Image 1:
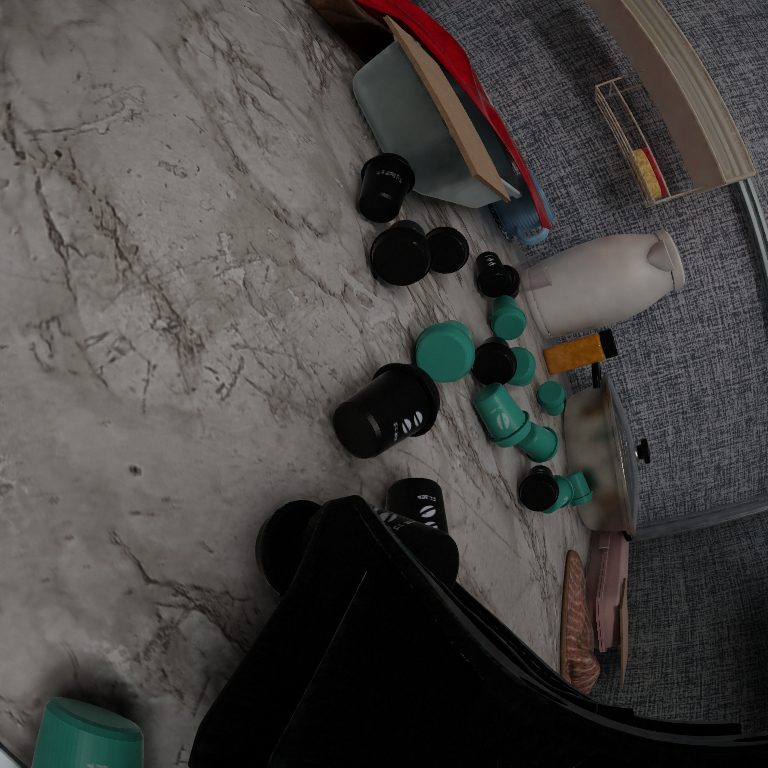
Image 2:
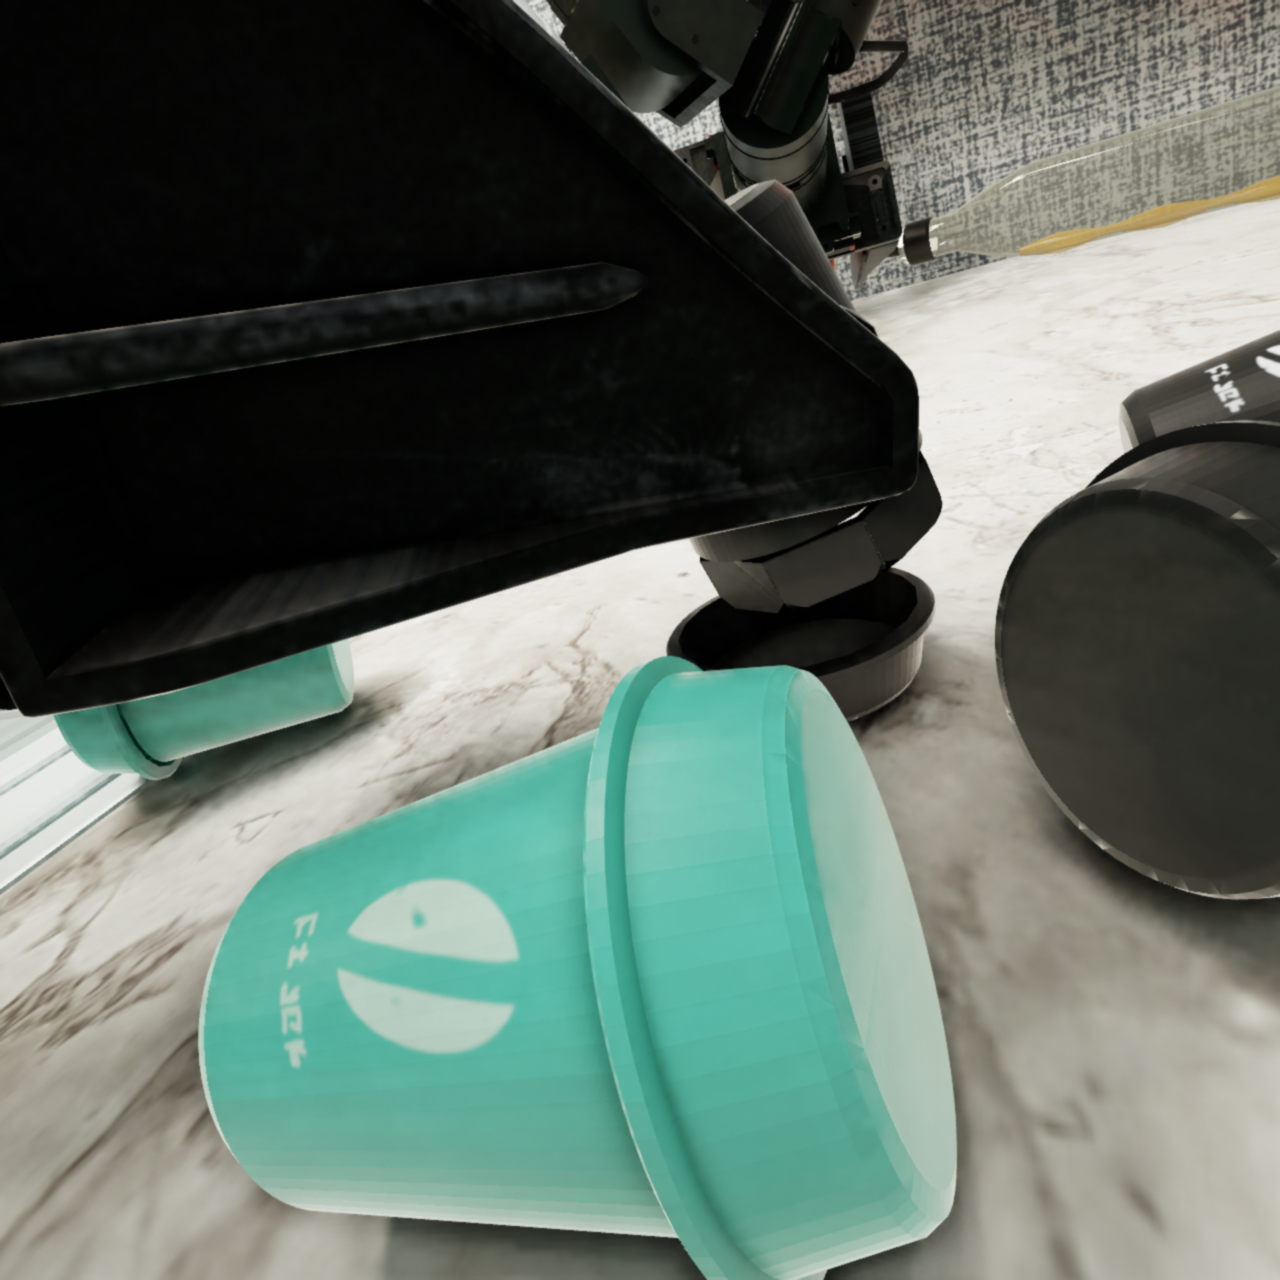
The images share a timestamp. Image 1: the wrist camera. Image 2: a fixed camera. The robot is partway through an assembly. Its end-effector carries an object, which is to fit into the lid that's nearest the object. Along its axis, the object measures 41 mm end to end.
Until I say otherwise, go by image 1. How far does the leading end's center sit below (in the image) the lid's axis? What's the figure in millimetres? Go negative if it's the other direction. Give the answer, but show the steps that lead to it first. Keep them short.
Leading end at x=337, y=541, lid at x=307, y=552
Gap along the axis ≈ 9.7 mm
Pushed straight in, it lands at x=317, y=540
Its miss has a component of 12.0 px up in the image
Scale that way ≈ 2.82 px/mm
Offset = 12.0 / 2.82 = 4.3 mm
Final answer: -4.3
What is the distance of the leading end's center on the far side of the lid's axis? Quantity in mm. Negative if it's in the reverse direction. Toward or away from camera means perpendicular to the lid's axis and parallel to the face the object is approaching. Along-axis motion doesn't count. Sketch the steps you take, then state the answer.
Image 1: leading end at x=337, y=541, lid at x=307, y=552
Image 2: leading end at x=827, y=541, lid at x=793, y=614
Let g be the gap along the axis, d the offset away from image 1's camera, and s the offset downward in image 1
s ≈ -4.3 mm
In image 1 it looks 9.9 mm out along the axis: 0.65 g + 0.76 d + 0.02 s = 9.9
In image 2 it looks 8.4 mm out along the axis: 0.92 g - 0.32 d - 0.23 s = 8.4
Solving: g = 9.7 mm, d = 4.8 mm
Final answer: 4.8
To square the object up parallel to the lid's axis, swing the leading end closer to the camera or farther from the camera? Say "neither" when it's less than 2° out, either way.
Closer
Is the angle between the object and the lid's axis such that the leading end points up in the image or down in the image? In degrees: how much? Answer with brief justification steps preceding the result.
Leading end at x=337, y=541
30 mm back along its center line: x=405, y=566
If it were straight, that would be at x=411, y=540
The difference has a component of 25.5 px down in the image
At about 3.42 px/mm, that's 25.5 / 3.42 = 7.5 mm
Its rear end leans asin(7.5 / 30) = 14° that way, so its leading end points up in the image
Final answer: Up, 14°
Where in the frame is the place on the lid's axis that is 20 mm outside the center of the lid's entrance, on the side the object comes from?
x=349, y=554
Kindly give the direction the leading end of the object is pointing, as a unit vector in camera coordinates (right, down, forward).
[-0.72, 0.03, 0.69]
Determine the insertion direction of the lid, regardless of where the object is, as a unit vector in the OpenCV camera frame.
[-0.78, 0.25, 0.57]
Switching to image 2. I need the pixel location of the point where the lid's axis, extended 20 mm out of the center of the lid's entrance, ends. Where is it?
x=762, y=474
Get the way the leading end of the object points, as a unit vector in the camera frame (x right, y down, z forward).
[0.50, 0.77, 0.41]
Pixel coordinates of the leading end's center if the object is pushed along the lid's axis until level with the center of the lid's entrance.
x=841, y=608
